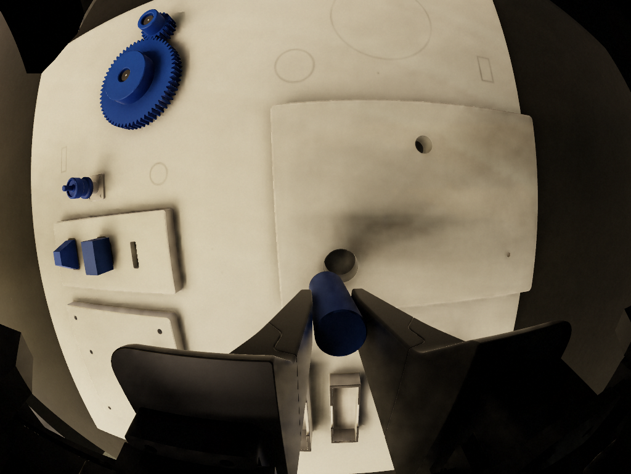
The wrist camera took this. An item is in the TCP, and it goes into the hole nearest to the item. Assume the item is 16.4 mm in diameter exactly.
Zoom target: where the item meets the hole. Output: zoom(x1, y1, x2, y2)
zoom(280, 220, 420, 360)
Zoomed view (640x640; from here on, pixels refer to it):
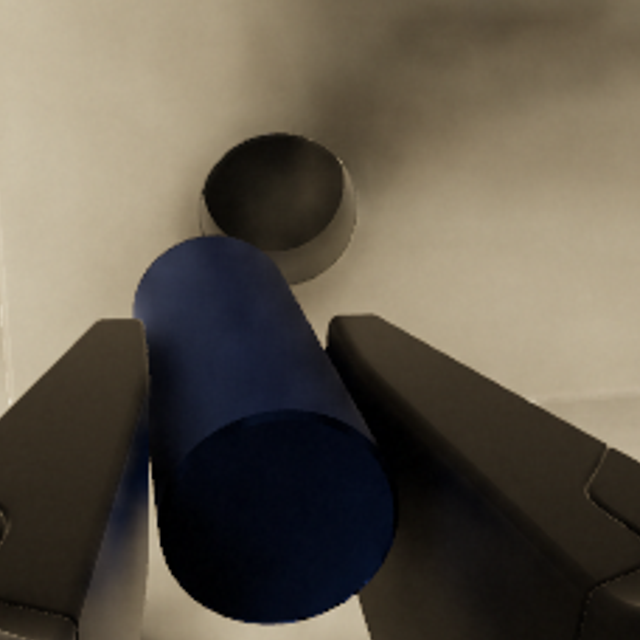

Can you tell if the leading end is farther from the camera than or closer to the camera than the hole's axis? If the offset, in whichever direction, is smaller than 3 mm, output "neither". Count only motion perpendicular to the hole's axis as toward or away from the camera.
farther

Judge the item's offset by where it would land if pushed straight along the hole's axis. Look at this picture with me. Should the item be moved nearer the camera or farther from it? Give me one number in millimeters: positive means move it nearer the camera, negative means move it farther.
+8.2 mm

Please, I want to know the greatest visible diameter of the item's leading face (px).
159 px

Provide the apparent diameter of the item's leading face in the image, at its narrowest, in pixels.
150 px

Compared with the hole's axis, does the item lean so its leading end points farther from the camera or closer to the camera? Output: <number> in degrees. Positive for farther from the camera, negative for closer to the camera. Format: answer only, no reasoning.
1

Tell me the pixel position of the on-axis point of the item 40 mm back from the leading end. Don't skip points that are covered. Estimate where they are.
[263, 470]

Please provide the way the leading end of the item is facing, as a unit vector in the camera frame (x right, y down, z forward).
[-0.06, -0.12, 0.99]

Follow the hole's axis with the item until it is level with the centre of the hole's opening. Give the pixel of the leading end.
[212, 289]

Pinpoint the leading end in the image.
[211, 311]

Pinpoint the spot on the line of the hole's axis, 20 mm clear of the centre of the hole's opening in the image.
[288, 264]

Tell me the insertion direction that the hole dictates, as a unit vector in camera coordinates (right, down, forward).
[0.04, -0.14, 0.99]

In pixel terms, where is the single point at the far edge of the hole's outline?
[283, 286]

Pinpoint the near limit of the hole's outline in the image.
[273, 133]

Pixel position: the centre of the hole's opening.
[278, 211]
